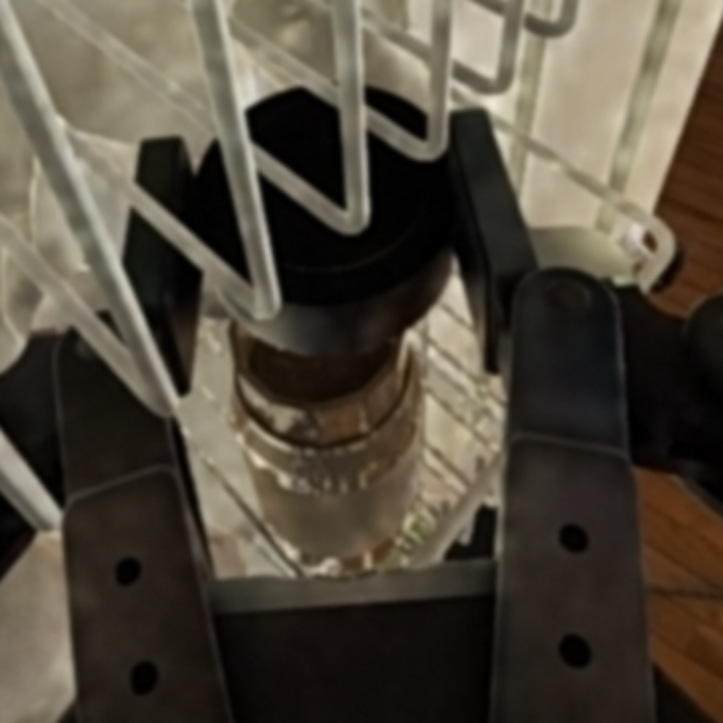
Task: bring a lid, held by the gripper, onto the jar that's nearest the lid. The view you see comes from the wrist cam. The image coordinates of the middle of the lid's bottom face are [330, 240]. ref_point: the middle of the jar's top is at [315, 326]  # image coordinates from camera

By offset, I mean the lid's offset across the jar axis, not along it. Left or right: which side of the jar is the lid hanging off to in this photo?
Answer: right
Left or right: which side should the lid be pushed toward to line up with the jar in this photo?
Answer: left
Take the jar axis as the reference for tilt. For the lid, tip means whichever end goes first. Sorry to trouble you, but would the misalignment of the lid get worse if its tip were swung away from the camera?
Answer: Yes
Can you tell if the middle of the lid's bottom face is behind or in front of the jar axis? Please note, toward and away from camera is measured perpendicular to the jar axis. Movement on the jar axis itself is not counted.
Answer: in front
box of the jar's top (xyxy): [228, 252, 404, 410]
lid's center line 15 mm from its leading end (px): [324, 192]
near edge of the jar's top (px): [327, 412]
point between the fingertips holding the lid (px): [321, 156]
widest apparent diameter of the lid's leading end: 248 px
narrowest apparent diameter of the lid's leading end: 211 px
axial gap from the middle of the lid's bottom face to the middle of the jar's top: 38.8 mm
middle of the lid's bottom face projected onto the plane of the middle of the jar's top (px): [343, 346]
